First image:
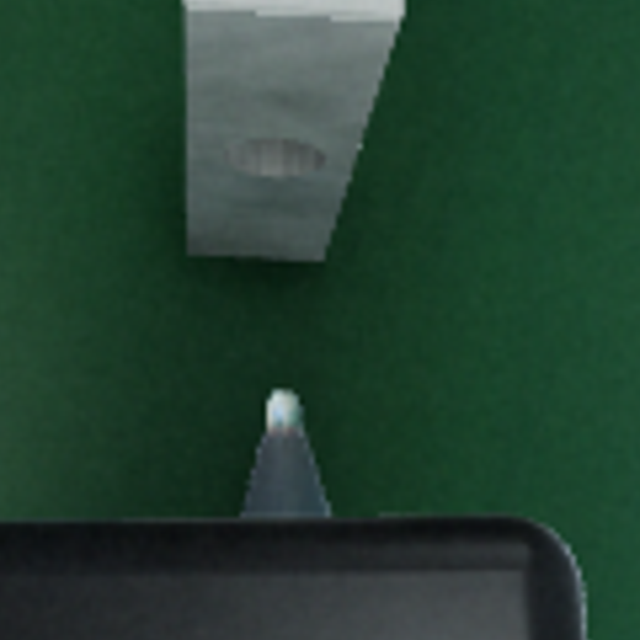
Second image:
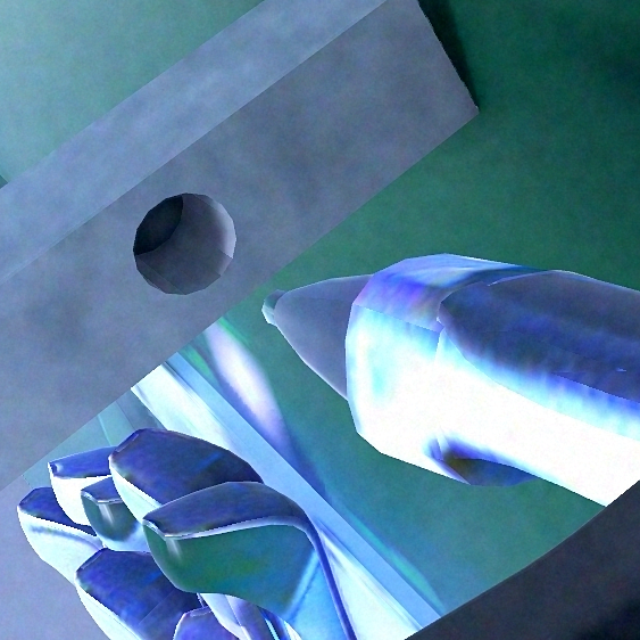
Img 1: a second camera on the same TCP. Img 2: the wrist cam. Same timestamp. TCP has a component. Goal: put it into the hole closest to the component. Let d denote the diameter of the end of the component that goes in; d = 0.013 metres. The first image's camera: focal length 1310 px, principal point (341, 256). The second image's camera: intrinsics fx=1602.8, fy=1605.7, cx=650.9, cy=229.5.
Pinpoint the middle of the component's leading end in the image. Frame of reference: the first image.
(283, 392)
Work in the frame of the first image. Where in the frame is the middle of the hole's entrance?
(274, 158)
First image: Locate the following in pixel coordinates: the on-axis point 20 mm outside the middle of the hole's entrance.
(269, 296)
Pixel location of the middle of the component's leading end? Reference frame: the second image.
(272, 305)
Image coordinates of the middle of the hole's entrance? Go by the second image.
(185, 244)
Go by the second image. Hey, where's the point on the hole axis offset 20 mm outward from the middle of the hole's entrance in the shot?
(242, 285)
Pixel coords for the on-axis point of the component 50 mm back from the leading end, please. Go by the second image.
(523, 385)
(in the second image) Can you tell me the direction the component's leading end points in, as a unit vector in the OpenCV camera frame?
[-0.66, -0.12, 0.74]
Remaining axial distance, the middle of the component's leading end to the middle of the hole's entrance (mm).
33.2 mm
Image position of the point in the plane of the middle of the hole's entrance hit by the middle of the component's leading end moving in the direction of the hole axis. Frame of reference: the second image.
(173, 234)
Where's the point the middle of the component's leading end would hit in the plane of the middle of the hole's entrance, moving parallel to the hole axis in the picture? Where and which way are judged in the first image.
(291, 157)
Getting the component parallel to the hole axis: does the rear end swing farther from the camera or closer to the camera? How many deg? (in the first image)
Closer, 9°
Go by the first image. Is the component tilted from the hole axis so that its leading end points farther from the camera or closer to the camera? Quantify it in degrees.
Closer, 9°
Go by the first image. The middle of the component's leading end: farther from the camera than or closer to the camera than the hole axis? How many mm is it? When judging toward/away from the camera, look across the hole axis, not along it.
Closer, 0.5 mm
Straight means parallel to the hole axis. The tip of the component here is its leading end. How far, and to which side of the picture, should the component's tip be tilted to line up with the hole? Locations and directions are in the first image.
3° to the right
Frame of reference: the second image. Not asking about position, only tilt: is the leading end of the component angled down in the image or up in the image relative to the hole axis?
Down
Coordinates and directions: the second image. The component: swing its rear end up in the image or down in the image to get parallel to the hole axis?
Down
